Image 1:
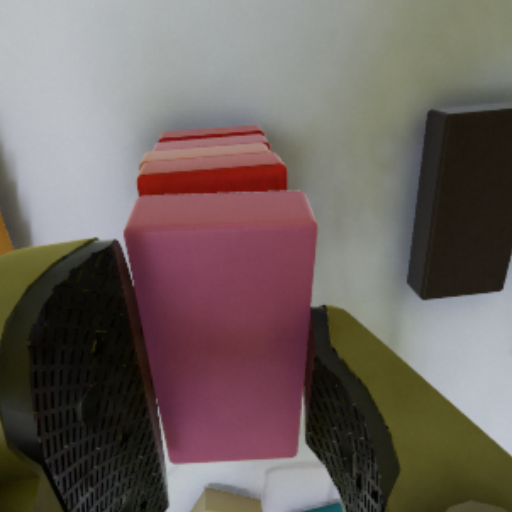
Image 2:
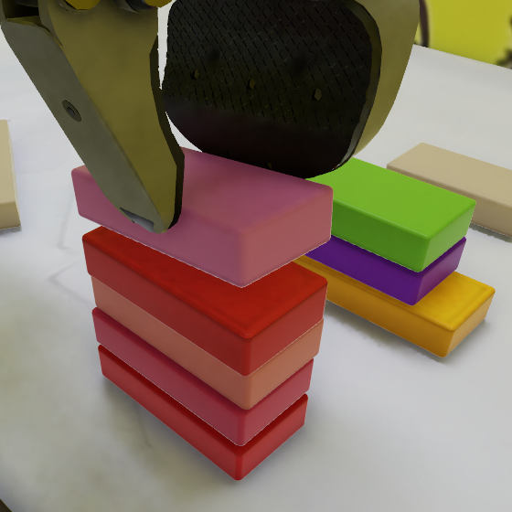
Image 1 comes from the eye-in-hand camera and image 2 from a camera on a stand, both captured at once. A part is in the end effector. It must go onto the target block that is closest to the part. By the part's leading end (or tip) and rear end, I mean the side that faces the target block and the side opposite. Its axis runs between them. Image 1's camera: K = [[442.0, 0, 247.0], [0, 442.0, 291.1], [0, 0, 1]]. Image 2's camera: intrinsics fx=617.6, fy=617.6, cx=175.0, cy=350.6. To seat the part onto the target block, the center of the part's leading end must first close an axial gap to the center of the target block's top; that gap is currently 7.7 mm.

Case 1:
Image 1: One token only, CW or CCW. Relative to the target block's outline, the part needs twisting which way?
CCW
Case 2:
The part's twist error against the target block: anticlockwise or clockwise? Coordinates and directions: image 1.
The twist error is clockwise.
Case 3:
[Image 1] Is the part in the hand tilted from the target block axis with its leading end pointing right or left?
right
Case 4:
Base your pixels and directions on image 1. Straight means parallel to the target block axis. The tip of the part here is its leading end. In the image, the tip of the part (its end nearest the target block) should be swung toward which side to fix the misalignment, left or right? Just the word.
left
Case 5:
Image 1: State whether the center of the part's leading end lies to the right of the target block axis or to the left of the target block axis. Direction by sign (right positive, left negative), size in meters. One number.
0.0002
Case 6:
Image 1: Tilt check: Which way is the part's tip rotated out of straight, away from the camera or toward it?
The tip is rotated 7° toward the camera.
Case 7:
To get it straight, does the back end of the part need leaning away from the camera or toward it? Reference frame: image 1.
Toward the camera
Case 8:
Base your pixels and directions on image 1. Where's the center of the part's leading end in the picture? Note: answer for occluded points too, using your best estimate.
(227, 325)
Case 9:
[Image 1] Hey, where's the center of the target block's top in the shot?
(224, 304)
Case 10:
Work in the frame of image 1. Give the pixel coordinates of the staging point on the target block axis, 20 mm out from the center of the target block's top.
(230, 359)
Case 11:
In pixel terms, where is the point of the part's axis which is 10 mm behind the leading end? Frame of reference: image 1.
(228, 359)
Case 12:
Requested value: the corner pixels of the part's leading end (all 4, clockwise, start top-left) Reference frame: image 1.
(134, 193), (306, 187), (290, 414), (173, 420)
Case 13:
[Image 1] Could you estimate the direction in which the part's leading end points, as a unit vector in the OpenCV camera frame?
[-0.05, -0.59, 0.81]
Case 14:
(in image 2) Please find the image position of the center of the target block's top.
(197, 255)
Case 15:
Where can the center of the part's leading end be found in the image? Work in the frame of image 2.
(194, 227)
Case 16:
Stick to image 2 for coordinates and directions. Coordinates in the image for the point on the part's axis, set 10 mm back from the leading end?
(191, 188)
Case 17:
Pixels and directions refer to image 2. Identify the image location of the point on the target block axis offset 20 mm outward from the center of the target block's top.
(195, 181)
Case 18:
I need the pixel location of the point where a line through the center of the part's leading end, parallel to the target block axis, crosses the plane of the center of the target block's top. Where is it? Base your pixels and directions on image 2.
(195, 254)
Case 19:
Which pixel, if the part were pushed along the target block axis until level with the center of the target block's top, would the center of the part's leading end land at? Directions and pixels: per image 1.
(225, 306)
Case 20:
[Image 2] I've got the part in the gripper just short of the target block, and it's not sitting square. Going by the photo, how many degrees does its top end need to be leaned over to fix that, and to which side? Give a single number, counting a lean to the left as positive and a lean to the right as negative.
-3°
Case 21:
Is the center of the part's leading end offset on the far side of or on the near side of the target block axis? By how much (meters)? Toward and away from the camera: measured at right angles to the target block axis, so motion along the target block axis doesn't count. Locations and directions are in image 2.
0.0003 m to the far side
